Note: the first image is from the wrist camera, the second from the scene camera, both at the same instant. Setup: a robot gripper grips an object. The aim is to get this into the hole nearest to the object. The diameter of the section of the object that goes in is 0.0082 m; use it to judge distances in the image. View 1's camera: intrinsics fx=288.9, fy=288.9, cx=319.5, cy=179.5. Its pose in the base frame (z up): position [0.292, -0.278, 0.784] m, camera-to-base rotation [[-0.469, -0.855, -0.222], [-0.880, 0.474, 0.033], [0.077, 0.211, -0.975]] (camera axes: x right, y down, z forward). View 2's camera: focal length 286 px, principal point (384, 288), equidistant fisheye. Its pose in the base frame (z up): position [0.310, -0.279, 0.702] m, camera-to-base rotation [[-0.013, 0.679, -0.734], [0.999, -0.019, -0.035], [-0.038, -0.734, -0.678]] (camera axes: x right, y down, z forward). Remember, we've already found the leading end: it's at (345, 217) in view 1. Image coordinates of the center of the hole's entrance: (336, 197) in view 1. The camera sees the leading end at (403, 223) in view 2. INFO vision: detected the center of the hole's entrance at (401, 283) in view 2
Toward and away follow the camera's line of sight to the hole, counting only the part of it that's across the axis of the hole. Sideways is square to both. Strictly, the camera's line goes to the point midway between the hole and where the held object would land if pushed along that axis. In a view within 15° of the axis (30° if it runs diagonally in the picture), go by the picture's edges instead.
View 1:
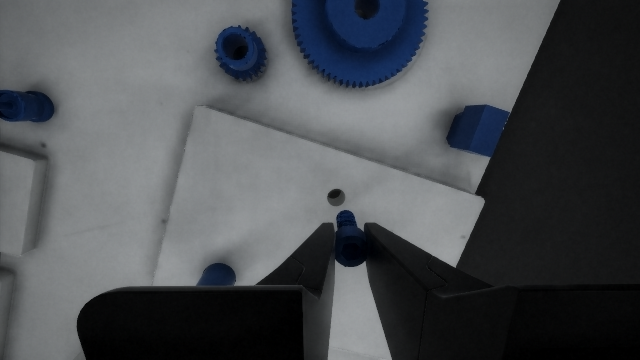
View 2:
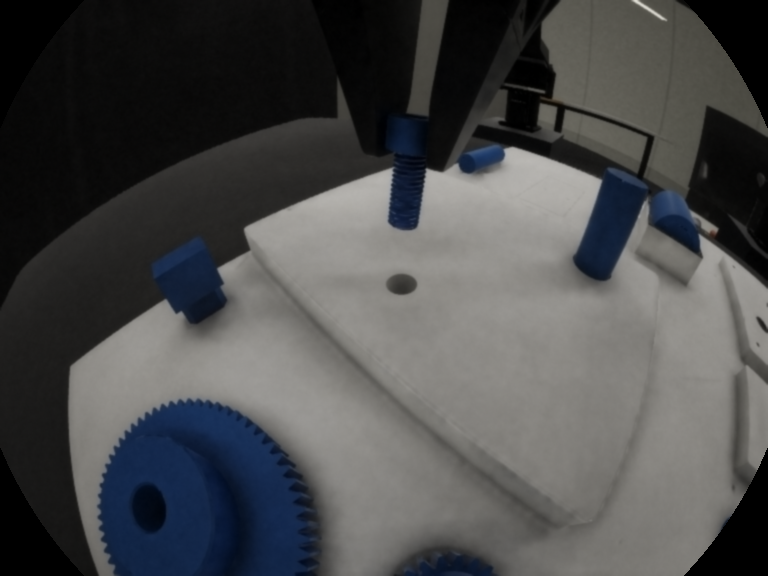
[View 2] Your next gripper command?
Swing the object's back end 6° left and 2° towards the camera, pivoting on its leading end. Move the object 4.8 mm towards the camera. Then guide it straight in.
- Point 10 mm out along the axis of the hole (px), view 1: (339, 203)
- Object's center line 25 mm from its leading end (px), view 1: (350, 246)
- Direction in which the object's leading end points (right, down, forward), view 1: [0.00, -0.29, 0.96]
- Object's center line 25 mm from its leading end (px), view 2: (413, 130)
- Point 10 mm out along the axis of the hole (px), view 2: (401, 255)
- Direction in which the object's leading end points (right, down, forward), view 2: [-0.07, 0.76, 0.65]
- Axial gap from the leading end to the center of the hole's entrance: 17.2 mm
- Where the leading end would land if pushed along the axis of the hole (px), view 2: (402, 272)
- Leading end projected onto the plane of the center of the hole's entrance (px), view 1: (339, 206)
